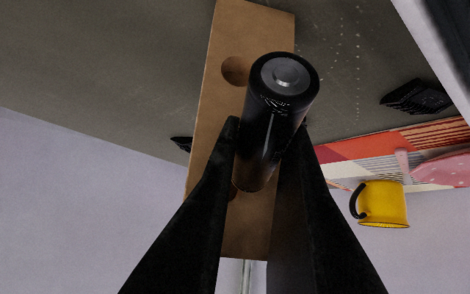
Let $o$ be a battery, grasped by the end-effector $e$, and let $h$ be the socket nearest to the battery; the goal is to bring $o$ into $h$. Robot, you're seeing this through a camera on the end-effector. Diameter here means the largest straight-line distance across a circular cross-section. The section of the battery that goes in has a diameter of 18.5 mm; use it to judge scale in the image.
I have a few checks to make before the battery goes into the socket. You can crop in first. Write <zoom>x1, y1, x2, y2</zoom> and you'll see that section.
<zoom>140, 50, 340, 250</zoom>
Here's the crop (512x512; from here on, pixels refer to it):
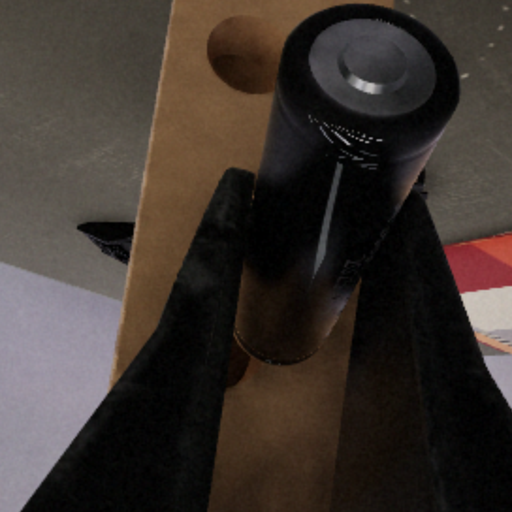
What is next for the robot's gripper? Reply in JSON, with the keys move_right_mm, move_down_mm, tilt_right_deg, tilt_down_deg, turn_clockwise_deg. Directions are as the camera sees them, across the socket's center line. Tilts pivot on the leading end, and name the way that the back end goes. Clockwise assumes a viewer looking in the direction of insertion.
{"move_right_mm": -10.3, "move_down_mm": 2.0, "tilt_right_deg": 8, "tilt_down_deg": 10, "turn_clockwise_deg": 0}
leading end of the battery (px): [278, 321]
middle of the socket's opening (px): [219, 333]
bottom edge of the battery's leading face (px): [281, 368]
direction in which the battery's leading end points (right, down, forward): [-0.09, 0.47, 0.88]
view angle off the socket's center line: 15 deg
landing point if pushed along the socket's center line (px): [272, 326]
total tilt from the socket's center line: 12 deg
